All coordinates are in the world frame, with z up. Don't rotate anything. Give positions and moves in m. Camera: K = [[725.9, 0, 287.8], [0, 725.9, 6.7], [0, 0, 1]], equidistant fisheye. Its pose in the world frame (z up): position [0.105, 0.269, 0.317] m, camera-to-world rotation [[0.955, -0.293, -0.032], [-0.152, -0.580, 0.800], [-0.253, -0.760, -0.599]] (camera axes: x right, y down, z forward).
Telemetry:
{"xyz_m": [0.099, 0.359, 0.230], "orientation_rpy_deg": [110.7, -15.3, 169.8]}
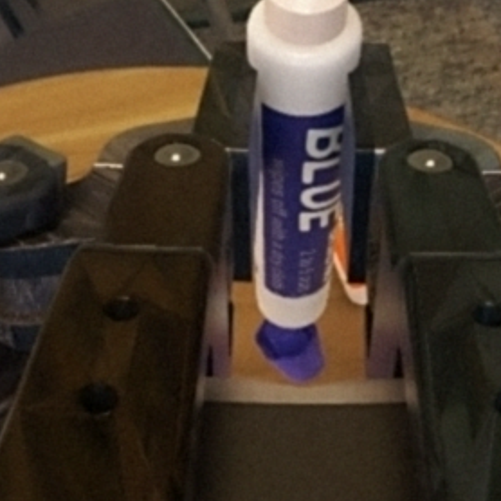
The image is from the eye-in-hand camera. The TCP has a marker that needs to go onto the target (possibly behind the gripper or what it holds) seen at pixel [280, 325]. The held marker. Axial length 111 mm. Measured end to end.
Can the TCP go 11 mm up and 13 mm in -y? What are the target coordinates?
[0.099, 0.346, 0.241]
